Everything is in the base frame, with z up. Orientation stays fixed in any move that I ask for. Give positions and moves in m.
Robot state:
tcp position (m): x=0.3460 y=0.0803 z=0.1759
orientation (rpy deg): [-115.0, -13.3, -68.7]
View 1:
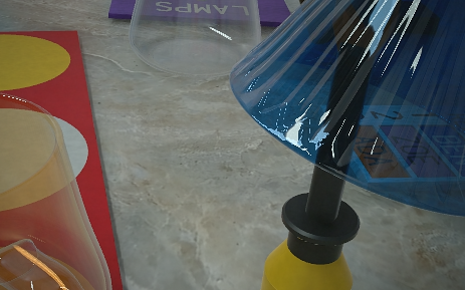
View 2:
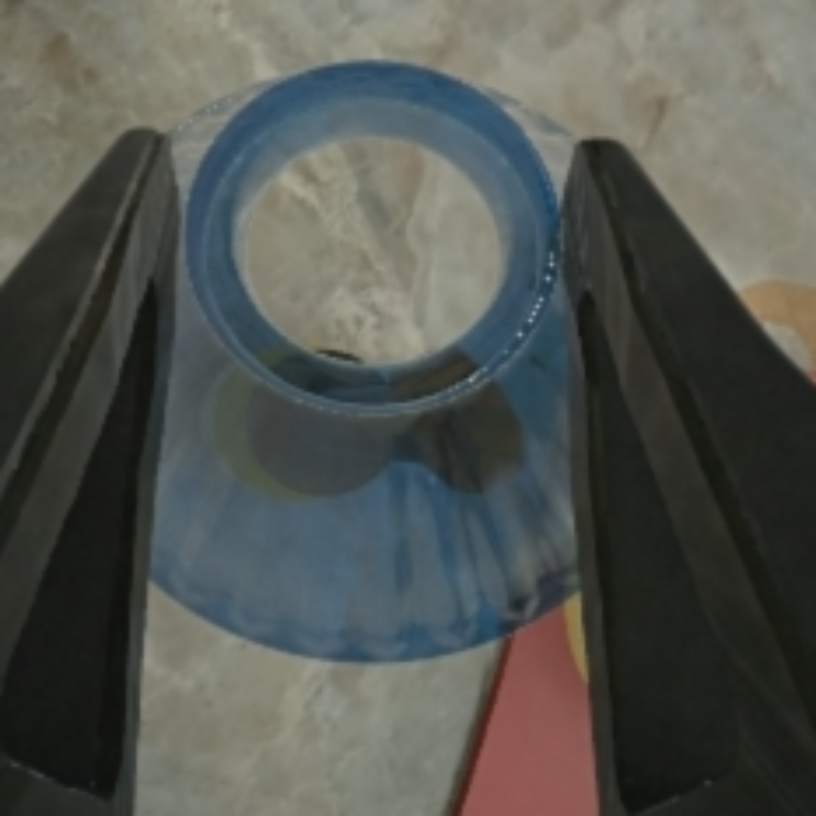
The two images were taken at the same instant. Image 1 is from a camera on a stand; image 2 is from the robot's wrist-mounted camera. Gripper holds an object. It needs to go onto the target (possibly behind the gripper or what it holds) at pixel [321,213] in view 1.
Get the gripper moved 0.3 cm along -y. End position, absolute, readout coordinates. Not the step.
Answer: x=0.3460 y=0.0773 z=0.1759
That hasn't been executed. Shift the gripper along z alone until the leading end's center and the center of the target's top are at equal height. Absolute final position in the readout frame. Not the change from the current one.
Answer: x=0.3460 y=0.0803 z=0.1335
